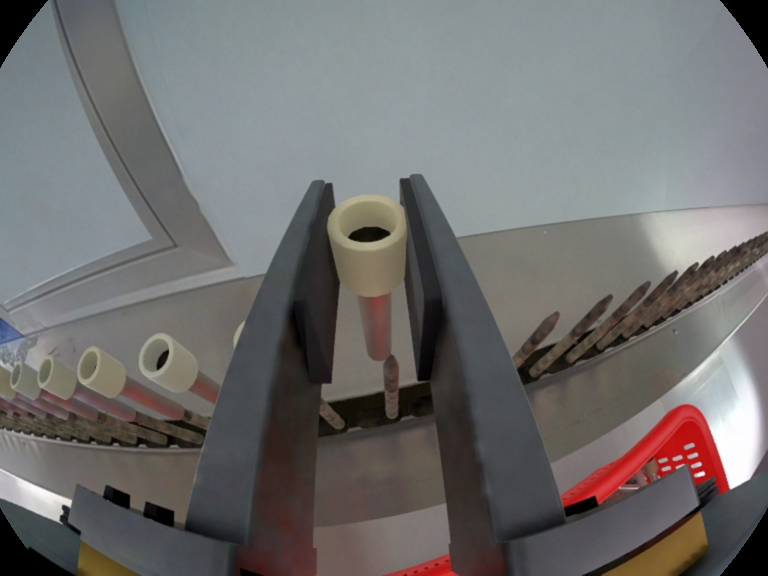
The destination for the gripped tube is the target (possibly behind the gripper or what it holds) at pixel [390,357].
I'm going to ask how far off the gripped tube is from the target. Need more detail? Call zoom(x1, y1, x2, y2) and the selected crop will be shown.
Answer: zoom(320, 300, 420, 400)
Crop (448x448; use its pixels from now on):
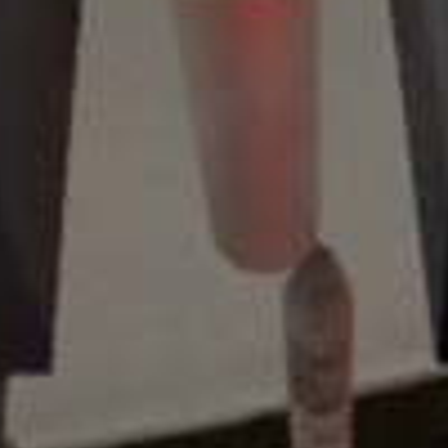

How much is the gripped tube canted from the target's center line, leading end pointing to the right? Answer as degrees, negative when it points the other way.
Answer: 0

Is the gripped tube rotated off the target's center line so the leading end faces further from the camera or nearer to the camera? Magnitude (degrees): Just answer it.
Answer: further, 1 degree

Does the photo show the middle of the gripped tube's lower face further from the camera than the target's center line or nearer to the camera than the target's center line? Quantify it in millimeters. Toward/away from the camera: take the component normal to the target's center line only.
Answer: further, 2.9 mm

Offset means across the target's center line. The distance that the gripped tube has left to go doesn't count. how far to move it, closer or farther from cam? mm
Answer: closer, 2.9 mm

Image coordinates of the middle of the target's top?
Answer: (317, 259)

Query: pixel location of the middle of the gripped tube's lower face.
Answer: (265, 223)

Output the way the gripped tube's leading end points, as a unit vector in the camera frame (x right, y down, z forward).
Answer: [0.02, 0.56, 0.83]

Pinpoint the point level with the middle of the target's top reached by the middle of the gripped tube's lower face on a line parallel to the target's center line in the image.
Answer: (267, 238)

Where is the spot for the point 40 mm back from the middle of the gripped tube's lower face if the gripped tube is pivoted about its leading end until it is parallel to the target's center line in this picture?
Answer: (245, 38)
